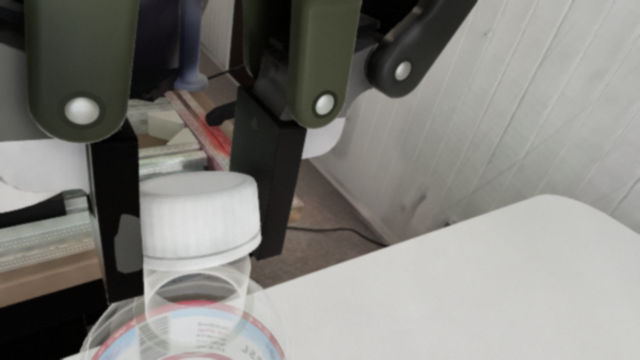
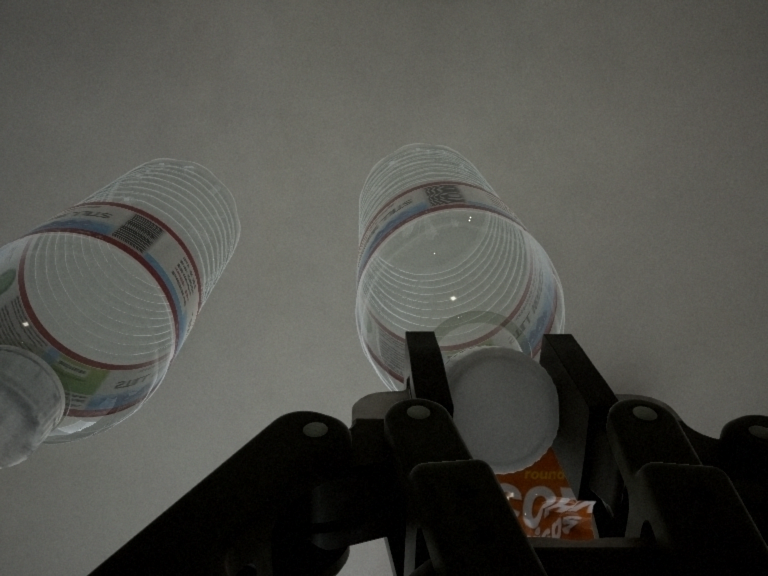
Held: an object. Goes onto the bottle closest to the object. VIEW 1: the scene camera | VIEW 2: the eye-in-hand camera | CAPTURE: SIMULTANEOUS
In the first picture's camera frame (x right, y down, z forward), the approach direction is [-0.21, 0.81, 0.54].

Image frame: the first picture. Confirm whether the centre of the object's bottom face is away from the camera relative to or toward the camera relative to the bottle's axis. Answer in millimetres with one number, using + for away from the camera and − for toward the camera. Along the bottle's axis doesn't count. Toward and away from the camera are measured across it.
-0.5

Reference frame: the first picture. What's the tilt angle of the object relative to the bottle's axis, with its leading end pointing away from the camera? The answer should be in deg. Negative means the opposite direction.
-23

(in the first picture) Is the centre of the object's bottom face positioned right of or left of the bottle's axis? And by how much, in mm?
left, 0.3 mm

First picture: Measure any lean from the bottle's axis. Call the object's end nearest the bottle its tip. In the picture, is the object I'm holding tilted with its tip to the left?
No

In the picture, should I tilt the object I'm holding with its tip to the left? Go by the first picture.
Yes
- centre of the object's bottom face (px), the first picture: (198, 243)
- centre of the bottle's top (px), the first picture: (196, 299)
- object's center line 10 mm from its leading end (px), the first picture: (194, 201)
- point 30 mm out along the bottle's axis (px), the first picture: (202, 210)
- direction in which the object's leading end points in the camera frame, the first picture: [0.03, 0.97, 0.23]
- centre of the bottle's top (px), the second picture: (476, 364)
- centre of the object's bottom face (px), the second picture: (487, 404)
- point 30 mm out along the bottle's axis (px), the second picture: (496, 424)
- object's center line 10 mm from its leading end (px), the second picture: (495, 408)
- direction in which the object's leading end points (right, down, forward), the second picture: [-0.03, 0.08, 1.00]
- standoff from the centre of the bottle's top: 20.7 mm
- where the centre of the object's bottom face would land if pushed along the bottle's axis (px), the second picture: (474, 365)
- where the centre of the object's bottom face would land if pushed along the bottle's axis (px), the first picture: (195, 301)
